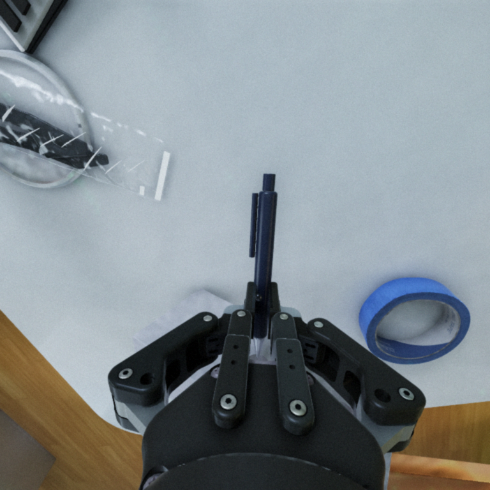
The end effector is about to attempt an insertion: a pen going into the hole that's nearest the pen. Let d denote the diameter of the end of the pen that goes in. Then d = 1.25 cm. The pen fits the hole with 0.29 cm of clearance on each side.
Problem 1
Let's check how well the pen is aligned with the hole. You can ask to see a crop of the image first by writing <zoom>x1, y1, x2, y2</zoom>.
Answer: <zoom>210, 290, 310, 390</zoom>
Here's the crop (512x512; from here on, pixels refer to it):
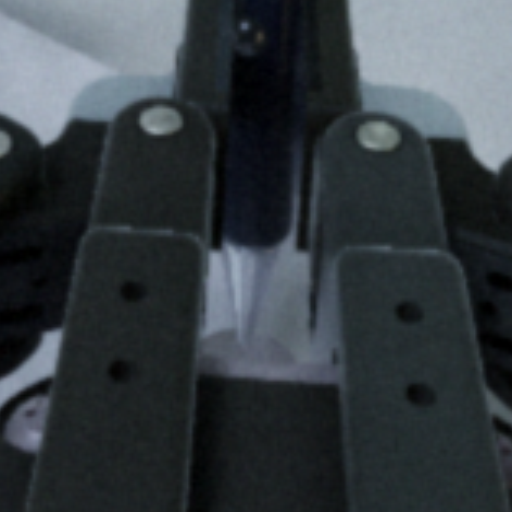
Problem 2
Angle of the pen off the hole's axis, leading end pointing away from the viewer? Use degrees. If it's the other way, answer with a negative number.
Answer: -12
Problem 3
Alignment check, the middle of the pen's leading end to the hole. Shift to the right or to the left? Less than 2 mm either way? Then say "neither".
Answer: neither
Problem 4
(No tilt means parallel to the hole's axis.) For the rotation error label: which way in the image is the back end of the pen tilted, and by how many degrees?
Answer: Left, 3°
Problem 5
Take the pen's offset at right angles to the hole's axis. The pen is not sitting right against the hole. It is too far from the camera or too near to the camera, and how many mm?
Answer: Too far from the camera, by 2.8 mm.
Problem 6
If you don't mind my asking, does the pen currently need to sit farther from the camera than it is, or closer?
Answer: closer
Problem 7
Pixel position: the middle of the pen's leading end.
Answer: [244, 342]
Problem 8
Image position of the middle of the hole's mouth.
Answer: [243, 378]
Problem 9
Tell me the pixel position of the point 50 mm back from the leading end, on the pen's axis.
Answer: [263, 39]
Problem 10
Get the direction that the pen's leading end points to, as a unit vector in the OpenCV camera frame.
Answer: [-0.04, 0.97, 0.25]
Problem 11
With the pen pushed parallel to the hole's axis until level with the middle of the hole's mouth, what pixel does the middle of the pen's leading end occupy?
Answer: [241, 362]
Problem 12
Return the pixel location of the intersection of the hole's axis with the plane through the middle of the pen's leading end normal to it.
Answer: [246, 358]
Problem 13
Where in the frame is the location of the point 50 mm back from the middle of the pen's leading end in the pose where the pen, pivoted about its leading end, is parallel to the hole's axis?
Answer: [277, 84]
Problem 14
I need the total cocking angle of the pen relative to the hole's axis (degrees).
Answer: 13°
